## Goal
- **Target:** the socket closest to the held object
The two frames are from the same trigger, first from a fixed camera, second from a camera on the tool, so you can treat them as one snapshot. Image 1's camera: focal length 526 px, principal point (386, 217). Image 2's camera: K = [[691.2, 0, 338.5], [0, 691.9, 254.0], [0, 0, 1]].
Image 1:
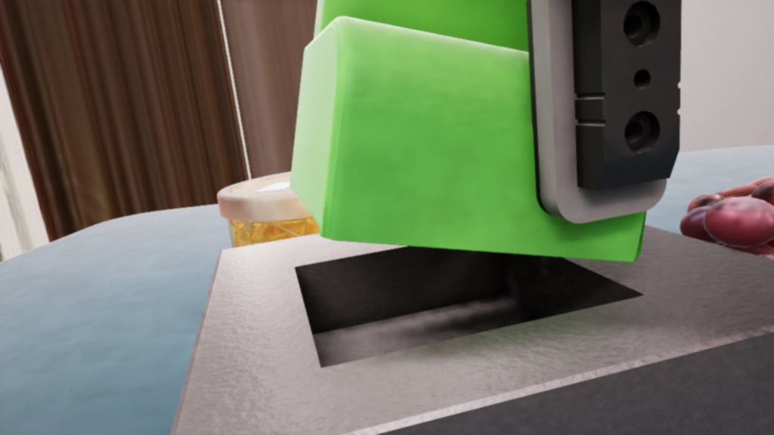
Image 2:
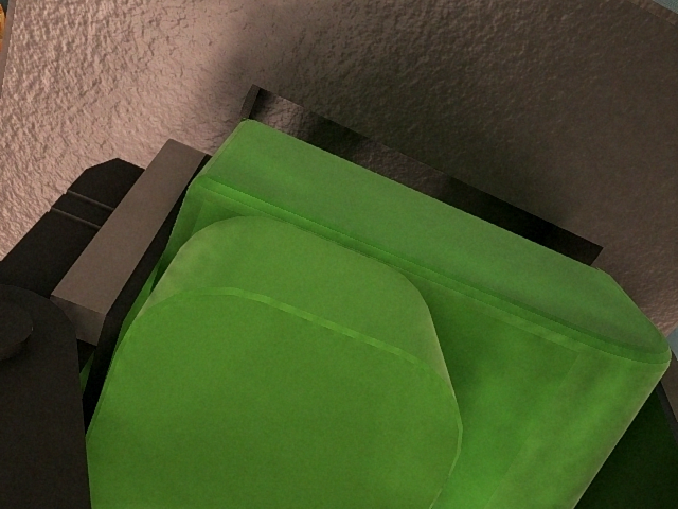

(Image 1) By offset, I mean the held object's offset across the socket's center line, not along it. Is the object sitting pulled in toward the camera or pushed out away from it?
Pulled in toward the camera, 0.6 mm.
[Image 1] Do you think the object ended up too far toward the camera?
Yes
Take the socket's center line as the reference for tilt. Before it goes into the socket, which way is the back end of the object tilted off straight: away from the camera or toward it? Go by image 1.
The back end is tilted 4° away from the camera.
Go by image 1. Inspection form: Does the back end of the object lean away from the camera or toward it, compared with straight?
The back end leans 4° away from the camera.
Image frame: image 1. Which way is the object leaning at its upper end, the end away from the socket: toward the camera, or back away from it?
Back away from it
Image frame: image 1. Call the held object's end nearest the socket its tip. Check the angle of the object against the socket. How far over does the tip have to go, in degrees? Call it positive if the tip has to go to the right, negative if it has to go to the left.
+14°
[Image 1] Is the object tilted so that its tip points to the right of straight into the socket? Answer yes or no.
no
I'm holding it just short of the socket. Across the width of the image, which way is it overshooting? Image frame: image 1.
To the right.
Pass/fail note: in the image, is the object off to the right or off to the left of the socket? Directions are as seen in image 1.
Off to the right
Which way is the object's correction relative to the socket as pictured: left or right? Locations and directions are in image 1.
Left
